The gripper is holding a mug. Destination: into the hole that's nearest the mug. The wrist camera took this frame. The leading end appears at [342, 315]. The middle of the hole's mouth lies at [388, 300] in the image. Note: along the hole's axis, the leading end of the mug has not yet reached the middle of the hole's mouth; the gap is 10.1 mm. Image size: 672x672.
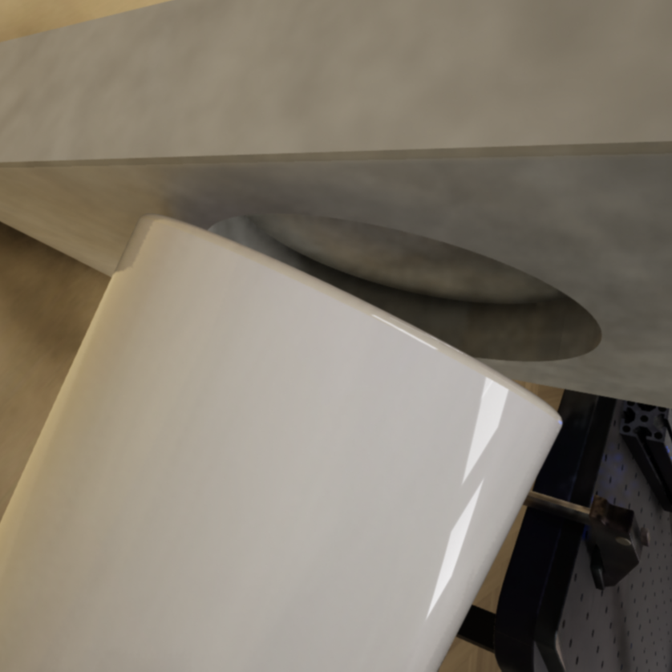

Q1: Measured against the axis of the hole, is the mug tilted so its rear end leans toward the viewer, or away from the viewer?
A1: away
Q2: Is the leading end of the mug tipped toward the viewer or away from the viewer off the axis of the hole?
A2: toward
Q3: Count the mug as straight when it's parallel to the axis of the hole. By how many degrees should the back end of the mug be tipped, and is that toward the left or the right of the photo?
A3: 10°, toward the right.
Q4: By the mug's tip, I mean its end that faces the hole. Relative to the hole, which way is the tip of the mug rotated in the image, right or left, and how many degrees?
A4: Right, 10 degrees
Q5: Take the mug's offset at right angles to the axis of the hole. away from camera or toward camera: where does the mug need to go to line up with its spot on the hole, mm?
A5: away from camera, 17.9 mm
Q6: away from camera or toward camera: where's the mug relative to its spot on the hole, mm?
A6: toward camera, 17.9 mm
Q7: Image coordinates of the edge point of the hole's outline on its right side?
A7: [587, 354]
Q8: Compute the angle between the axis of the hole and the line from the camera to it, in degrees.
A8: 75
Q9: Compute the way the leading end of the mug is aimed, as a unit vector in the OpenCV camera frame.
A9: [0.45, -0.89, 0.11]
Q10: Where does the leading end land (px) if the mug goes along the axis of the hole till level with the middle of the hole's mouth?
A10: [356, 267]
